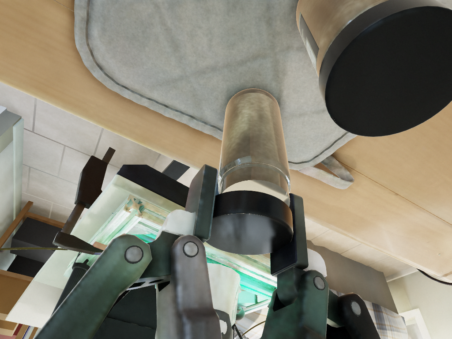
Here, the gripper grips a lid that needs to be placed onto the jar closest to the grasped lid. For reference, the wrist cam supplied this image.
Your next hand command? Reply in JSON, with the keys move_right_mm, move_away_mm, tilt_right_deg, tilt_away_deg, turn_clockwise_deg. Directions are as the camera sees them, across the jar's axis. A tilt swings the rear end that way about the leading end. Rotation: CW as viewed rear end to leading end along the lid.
{"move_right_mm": 4.0, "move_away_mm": 0.8, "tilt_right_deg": 2, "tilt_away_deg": -6, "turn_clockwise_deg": 0}
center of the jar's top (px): (254, 204)
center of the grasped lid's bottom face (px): (246, 215)
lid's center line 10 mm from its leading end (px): (245, 234)
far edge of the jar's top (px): (254, 224)
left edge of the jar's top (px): (219, 203)
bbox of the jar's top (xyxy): [219, 180, 290, 224]
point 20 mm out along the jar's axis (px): (254, 239)
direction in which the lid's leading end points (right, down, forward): [0.08, -0.77, 0.64]
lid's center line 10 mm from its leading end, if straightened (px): (246, 233)
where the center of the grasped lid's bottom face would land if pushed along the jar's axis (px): (246, 203)
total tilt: 6.1 deg
